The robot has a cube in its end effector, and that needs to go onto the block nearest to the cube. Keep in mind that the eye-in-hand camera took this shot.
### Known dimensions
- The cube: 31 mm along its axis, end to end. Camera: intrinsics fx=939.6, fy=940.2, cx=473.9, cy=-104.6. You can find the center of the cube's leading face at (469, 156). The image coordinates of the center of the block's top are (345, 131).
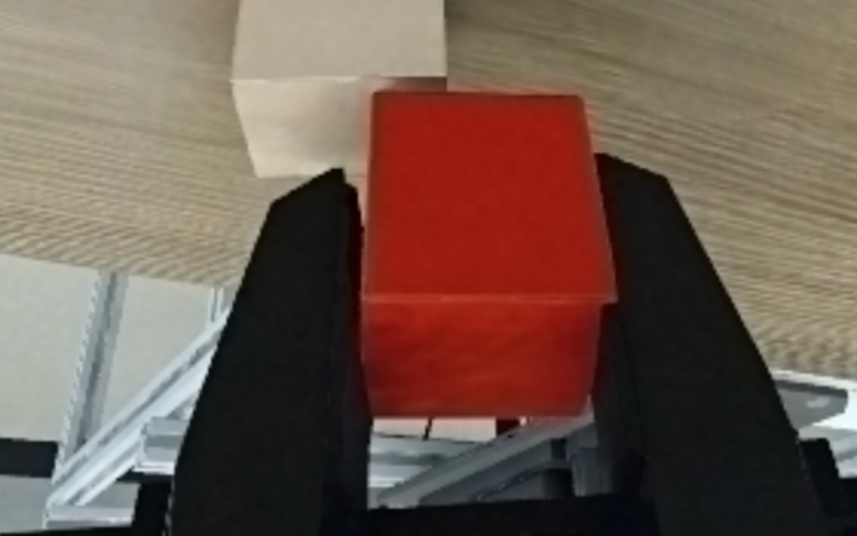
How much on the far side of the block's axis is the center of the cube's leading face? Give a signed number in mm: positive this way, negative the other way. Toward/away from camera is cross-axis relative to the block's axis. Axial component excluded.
-1.3

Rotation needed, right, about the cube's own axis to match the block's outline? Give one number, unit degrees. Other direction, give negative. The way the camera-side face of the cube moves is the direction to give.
-3.8

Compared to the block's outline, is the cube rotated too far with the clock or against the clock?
with

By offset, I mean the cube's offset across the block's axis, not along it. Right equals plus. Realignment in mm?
-18.3 mm

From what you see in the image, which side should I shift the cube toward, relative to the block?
The left

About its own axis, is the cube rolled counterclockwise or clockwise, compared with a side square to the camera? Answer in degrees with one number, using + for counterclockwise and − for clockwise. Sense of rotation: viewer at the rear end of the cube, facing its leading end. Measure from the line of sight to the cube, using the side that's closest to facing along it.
-6.9

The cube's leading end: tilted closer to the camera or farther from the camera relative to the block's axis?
farther
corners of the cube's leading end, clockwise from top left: (370, 86), (585, 92), (555, 216), (365, 213)
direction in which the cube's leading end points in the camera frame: [-0.04, -0.60, 0.80]
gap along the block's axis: 5.3 mm
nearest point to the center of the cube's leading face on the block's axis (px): (344, 163)
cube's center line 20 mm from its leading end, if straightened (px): (477, 296)
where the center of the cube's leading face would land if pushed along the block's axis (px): (468, 123)
